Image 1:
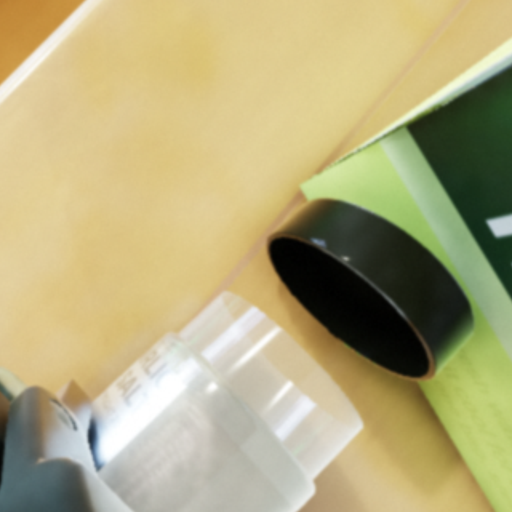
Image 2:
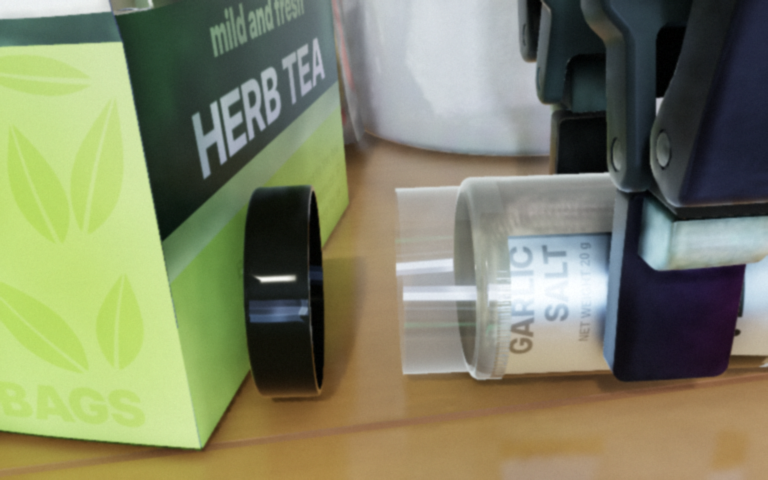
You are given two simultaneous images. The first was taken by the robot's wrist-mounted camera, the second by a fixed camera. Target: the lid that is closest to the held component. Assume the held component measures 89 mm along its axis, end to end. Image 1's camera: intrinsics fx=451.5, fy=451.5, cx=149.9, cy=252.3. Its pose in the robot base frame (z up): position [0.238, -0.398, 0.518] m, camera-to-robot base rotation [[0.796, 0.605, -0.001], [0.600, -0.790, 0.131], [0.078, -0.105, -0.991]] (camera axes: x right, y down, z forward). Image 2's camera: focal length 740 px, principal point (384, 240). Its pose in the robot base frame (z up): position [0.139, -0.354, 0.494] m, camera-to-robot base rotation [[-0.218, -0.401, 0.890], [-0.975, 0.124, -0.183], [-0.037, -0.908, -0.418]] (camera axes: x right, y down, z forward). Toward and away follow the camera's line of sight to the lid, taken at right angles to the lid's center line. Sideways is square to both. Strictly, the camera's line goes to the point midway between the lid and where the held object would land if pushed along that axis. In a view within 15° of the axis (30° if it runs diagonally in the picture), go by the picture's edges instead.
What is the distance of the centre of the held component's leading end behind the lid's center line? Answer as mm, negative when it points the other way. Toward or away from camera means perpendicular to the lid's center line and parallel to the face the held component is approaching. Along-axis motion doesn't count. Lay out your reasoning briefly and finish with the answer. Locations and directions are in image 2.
Image 2: leading end at (399, 280), lid at (317, 289)
Image 1: leading end at (285, 357), lid at (339, 306)
Let g be the gap along the axis, d the offset away from image 2's camera, and s the offset downward in image 2
s ≈ -1.2 mm
In image 2 it looks 17.5 mm out along the axis: 1.0 g + 0.07 d = 17.5
In image 1 it looks -0.3 mm across the axis (down is positive): 0.67 d - 0.74 s = -0.3
Solving: g = 17.6 mm, d = -1.8 mm
Answer: -1.8

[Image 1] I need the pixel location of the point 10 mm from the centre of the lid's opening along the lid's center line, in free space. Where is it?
(309, 336)

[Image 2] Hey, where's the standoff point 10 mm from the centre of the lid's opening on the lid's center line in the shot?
(363, 287)

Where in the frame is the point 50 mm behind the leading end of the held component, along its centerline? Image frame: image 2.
(630, 271)

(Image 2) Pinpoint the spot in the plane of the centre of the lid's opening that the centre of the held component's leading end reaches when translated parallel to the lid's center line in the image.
(316, 283)

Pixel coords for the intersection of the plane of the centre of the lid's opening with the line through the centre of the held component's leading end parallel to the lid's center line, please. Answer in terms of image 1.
(340, 303)
